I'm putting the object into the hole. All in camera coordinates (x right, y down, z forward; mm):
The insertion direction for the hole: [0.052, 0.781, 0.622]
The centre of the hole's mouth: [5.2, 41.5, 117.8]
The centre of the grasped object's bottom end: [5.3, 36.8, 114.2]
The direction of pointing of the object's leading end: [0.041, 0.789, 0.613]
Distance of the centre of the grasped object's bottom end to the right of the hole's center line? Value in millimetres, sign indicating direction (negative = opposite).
0.4
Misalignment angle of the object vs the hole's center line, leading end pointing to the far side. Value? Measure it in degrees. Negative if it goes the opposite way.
-1
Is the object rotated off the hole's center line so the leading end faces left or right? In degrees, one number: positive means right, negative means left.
-1
